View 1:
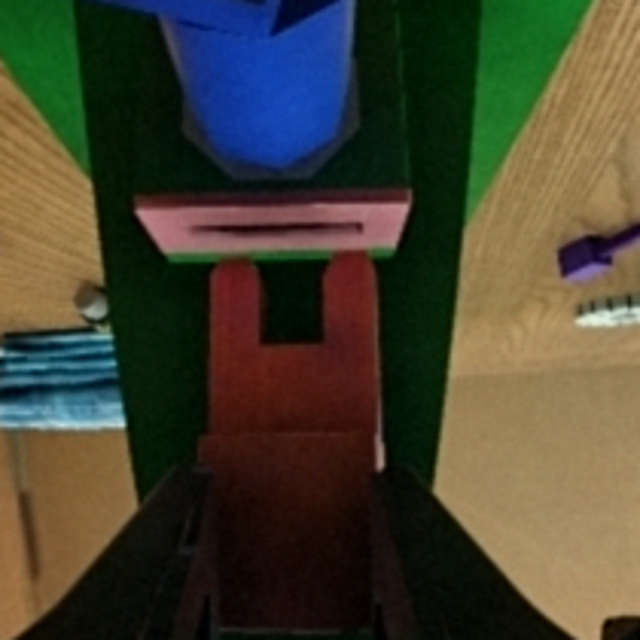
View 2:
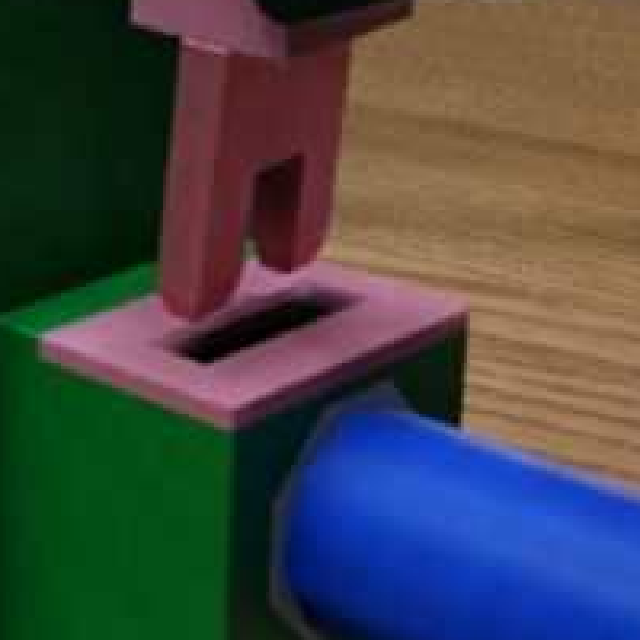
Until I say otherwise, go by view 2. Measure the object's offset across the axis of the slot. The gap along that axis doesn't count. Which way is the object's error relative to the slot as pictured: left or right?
Left
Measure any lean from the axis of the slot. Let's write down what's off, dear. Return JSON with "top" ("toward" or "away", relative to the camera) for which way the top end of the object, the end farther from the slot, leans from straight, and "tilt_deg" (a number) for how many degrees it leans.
{"top": "toward", "tilt_deg": 3}
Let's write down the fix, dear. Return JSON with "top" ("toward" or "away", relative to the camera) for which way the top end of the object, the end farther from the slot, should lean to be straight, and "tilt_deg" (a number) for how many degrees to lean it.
{"top": "away", "tilt_deg": 3}
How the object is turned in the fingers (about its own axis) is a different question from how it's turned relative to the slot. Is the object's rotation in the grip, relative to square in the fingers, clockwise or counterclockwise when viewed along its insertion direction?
Counterclockwise
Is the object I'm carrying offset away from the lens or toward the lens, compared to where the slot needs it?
It's offset toward the lens.
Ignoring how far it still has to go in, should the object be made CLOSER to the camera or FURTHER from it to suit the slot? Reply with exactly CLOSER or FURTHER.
FURTHER
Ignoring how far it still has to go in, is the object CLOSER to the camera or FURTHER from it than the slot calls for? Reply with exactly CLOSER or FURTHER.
CLOSER
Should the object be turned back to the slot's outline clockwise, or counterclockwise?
clockwise
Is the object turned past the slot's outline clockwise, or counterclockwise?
counterclockwise
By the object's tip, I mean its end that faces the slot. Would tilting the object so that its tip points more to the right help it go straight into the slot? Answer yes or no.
yes
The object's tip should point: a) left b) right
b
